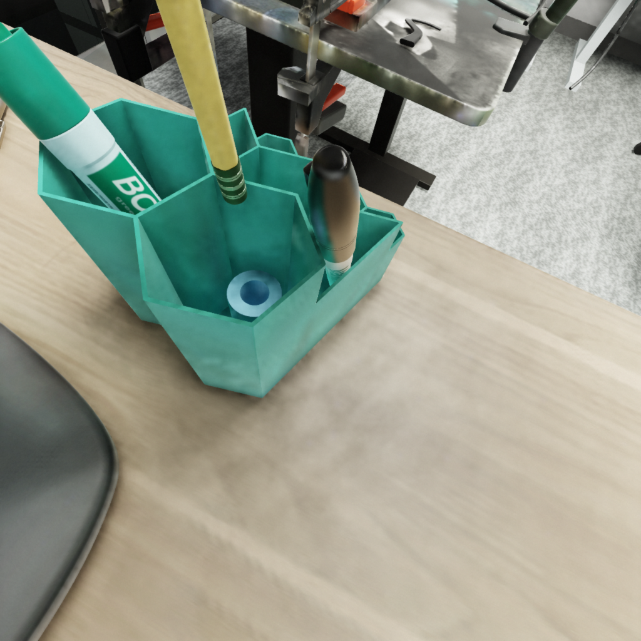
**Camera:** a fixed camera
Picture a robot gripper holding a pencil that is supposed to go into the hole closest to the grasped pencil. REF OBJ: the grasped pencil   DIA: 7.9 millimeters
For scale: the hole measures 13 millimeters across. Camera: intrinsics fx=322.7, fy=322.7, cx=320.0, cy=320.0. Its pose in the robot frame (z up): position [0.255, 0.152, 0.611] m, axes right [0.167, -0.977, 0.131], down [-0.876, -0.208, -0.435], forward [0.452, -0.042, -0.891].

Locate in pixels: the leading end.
(235, 195)
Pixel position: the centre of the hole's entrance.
(254, 292)
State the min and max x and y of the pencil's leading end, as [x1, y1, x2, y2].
[222, 184, 247, 205]
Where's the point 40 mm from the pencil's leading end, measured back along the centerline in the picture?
(196, 63)
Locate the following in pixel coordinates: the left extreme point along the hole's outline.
(239, 293)
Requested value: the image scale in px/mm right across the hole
2.3
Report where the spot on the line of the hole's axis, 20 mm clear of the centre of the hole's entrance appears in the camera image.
(252, 266)
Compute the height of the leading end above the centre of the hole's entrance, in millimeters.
49.2 mm
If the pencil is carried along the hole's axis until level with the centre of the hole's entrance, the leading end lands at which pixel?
(246, 279)
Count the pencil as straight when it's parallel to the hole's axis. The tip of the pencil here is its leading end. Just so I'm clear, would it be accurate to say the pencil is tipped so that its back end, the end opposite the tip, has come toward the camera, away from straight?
Yes
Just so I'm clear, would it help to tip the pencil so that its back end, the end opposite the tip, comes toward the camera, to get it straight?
No
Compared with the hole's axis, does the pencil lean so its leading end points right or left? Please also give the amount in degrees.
right, 6°
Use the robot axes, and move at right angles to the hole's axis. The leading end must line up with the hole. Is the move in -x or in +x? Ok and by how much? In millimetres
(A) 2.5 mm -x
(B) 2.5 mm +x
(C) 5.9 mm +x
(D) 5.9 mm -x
D
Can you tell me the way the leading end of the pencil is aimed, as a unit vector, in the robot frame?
[0.16, -0.05, -0.99]
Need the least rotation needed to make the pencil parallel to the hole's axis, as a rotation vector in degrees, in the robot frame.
[3, 9, 0]
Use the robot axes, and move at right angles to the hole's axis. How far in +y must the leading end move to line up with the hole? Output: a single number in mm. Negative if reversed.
-5.4
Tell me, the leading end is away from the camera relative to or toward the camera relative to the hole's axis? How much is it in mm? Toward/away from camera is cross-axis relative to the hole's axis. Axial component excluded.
away, 7.4 mm
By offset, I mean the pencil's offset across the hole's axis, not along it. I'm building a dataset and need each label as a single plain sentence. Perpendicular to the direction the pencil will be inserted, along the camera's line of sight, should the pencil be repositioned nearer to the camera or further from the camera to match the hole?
It should be repositioned nearer to the camera.
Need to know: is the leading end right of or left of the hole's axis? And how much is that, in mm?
left, 3.0 mm
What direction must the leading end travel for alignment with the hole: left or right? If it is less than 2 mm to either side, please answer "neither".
right
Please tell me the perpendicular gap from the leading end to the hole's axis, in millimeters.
8.0 mm
